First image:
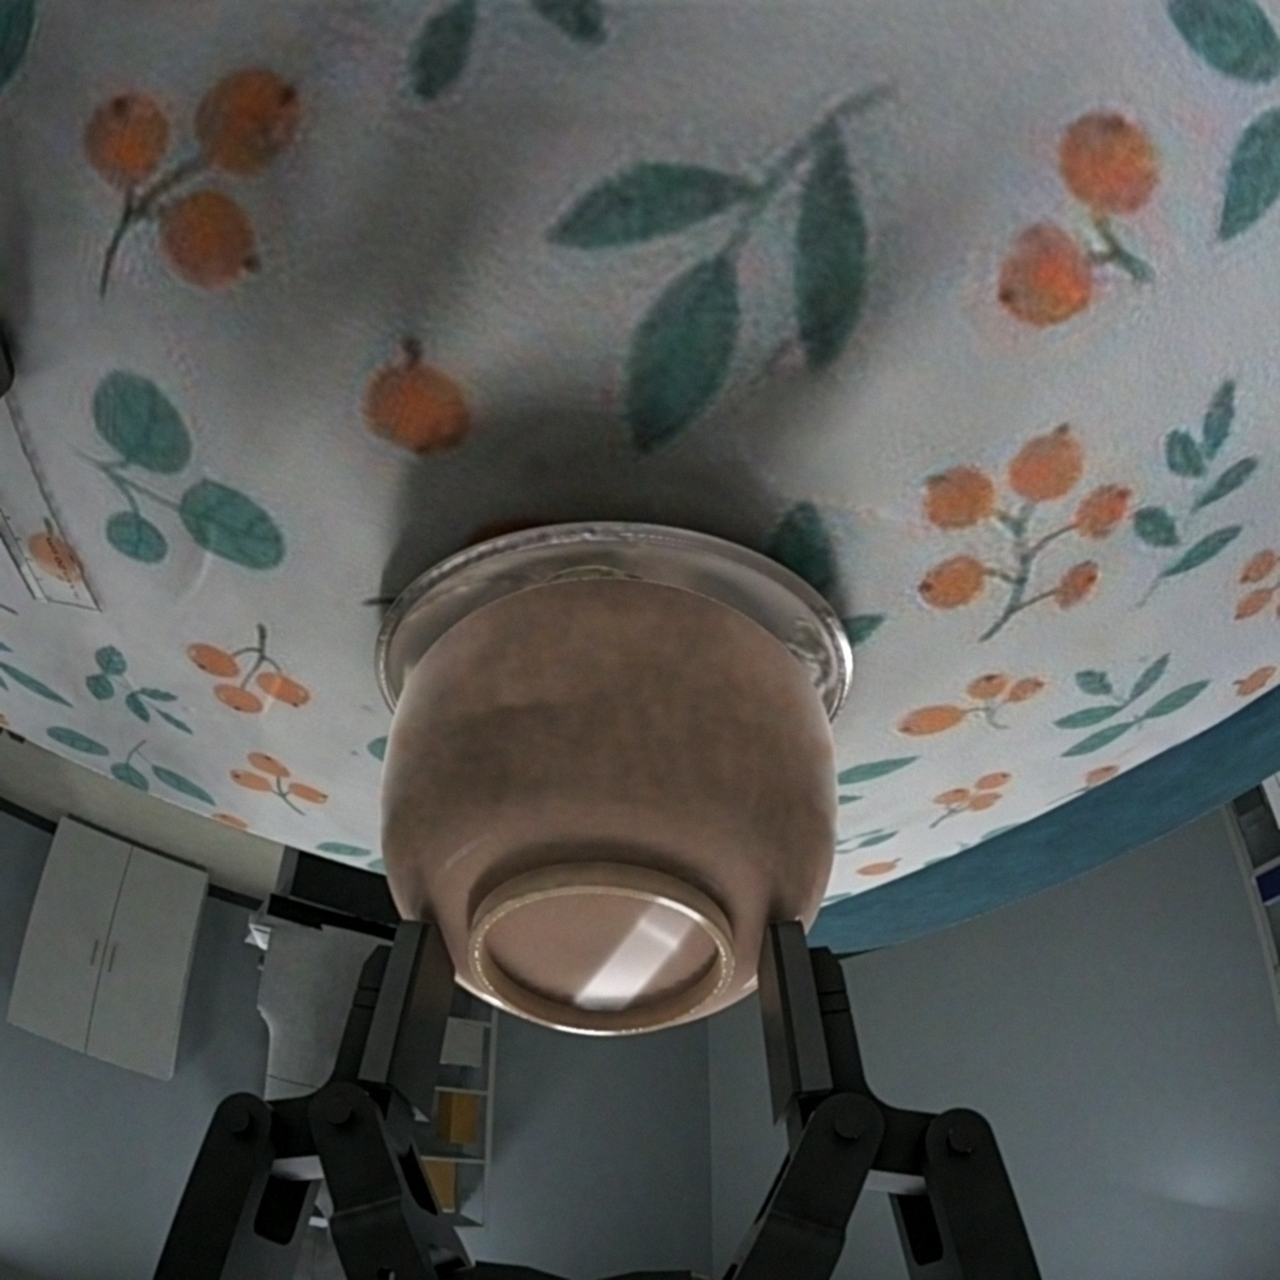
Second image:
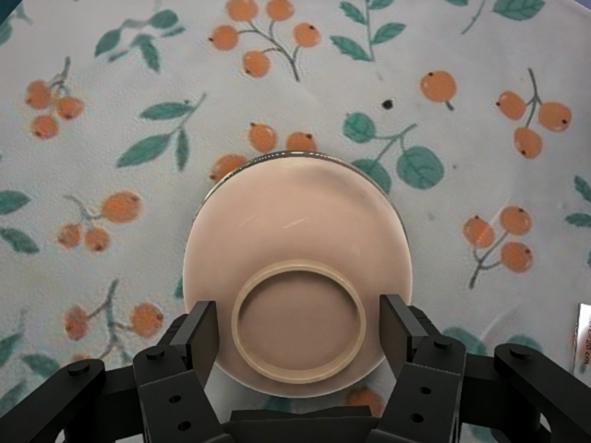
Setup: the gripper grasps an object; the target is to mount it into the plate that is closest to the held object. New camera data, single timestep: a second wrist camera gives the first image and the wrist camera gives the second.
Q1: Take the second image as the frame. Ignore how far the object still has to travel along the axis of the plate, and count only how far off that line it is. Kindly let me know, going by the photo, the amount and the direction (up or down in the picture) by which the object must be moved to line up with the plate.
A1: Up, 6.0 mm
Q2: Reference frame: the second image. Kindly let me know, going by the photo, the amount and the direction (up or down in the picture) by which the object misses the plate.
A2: Down, 6.0 mm
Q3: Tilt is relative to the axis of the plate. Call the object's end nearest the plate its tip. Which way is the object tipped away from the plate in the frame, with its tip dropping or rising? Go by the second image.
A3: rising
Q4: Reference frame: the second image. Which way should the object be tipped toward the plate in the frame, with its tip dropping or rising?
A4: dropping
